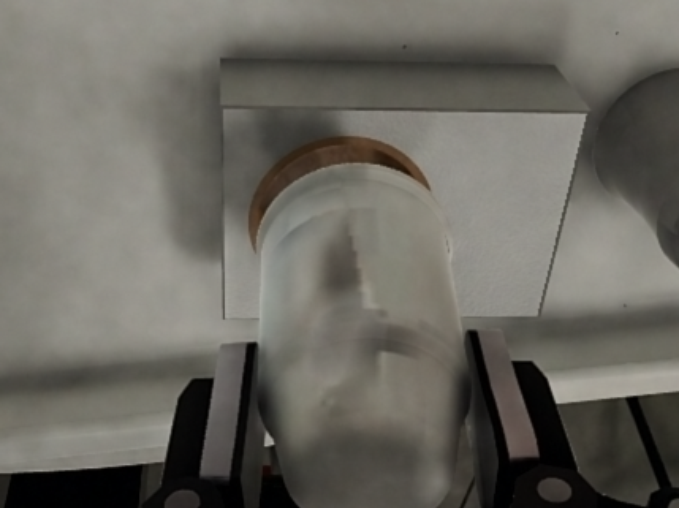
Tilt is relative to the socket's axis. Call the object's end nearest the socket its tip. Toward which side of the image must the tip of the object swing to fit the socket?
Left

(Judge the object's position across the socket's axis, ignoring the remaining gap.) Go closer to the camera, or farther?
Farther.

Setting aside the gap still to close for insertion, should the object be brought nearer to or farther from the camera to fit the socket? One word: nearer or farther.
farther

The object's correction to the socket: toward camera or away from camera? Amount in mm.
Away from camera, 13.4 mm.
